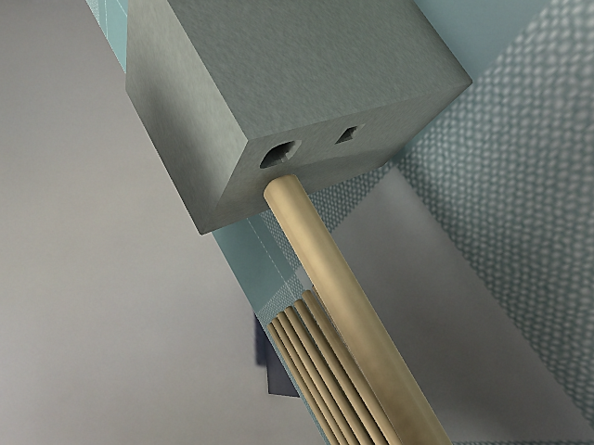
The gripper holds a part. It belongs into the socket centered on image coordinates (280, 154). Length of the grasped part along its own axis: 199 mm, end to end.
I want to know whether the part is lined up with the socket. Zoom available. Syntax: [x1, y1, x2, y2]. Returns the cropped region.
[140, 10, 410, 280]
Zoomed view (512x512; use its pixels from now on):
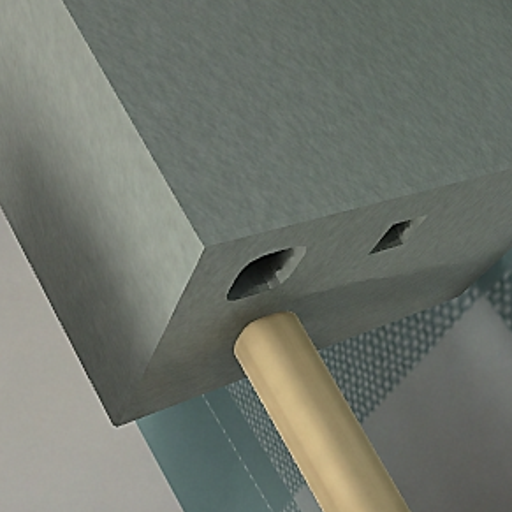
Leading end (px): (261, 328)
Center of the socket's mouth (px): (266, 273)
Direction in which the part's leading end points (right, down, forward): [-0.48, -0.85, 0.20]
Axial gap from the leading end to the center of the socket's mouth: 1.4 mm
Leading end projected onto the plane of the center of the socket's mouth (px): (254, 315)
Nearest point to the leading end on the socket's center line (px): (274, 287)
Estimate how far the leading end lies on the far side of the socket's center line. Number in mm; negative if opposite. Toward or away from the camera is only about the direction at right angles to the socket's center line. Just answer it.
+7.6
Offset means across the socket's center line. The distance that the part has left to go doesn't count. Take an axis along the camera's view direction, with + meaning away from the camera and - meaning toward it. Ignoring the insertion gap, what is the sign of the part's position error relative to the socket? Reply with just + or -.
+
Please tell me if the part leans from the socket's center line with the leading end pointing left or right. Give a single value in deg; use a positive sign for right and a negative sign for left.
+0.3
